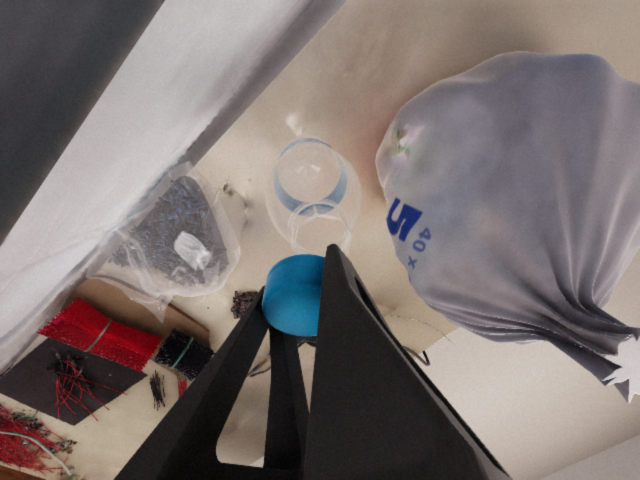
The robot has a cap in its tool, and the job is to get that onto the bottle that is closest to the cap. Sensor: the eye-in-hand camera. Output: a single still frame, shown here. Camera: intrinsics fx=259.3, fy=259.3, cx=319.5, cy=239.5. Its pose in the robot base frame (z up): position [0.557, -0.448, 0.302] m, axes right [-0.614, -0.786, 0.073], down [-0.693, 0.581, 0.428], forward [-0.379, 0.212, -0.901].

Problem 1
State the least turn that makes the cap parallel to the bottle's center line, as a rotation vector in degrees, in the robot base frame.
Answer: [10, 7, 0]

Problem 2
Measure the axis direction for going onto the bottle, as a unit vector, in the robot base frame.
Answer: [0.00, 0.00, -1.00]

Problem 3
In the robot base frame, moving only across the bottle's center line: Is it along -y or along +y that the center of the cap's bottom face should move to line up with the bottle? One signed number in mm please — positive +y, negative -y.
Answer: -13.4

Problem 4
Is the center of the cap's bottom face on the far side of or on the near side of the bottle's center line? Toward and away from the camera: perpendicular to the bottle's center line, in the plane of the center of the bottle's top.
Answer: far side

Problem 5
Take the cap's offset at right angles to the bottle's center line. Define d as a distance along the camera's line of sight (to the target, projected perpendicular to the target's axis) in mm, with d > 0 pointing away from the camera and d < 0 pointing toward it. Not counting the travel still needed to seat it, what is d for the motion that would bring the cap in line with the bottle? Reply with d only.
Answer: -11.9

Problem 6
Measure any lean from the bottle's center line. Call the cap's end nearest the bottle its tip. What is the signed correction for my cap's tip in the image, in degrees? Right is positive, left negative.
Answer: -4°

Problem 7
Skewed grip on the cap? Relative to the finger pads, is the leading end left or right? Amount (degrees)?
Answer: right, 1 degree

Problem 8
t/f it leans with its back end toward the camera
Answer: false

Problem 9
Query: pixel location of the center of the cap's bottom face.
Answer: [306, 284]

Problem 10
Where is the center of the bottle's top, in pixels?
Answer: [321, 242]

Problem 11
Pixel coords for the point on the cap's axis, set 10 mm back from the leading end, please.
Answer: [306, 303]

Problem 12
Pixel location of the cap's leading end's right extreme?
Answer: [346, 281]

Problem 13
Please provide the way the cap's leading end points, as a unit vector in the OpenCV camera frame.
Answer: [-0.01, -0.60, 0.80]

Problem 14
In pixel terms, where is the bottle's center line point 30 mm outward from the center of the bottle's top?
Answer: [329, 282]

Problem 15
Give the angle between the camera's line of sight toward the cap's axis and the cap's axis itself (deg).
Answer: 47 degrees

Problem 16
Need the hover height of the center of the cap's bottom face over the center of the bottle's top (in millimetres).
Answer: 12.7 mm

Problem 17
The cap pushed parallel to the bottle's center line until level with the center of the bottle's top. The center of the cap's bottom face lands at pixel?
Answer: [306, 267]

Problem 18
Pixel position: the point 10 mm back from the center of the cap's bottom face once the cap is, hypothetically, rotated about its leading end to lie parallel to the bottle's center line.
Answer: [307, 299]
